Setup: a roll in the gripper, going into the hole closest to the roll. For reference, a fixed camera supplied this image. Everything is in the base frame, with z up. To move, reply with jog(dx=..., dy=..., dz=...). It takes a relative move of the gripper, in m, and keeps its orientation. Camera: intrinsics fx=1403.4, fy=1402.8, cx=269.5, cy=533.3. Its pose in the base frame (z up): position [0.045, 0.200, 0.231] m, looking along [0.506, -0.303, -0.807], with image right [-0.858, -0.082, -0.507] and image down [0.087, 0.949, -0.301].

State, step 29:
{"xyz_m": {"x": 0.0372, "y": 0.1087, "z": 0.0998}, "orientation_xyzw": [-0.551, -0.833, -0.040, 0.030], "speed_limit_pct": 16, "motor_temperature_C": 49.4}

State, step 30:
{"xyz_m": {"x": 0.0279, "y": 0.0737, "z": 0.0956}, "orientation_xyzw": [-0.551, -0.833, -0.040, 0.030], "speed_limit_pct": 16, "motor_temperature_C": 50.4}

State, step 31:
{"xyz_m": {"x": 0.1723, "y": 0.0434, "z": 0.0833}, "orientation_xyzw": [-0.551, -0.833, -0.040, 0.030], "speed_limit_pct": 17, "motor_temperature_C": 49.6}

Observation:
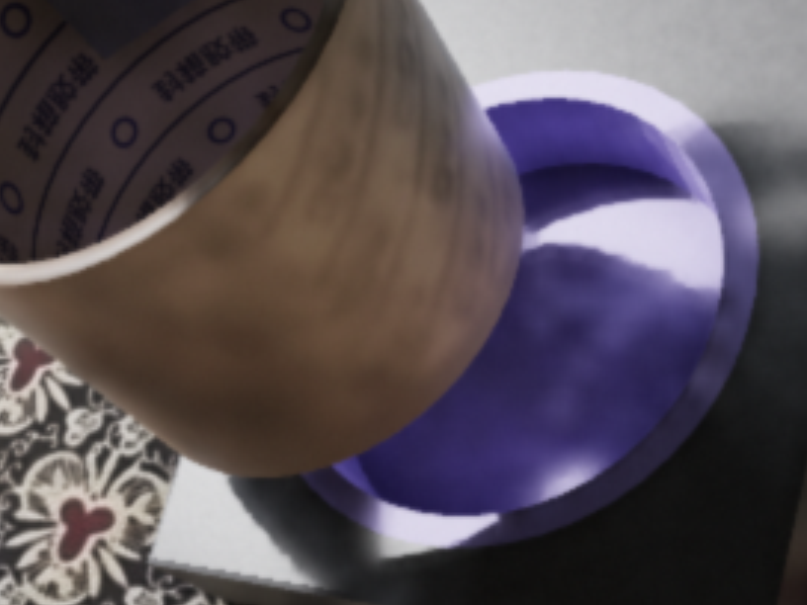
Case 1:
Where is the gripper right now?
{"x": 0.1723, "y": 0.0434, "z": 0.0833}
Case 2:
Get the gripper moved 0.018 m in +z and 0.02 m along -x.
jog(dx=-0.0200, dy=0.0000, dz=0.0180)
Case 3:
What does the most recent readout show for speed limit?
17%
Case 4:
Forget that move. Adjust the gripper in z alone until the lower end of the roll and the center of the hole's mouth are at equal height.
jog(dx=0.0000, dy=0.0000, dz=-0.0153)
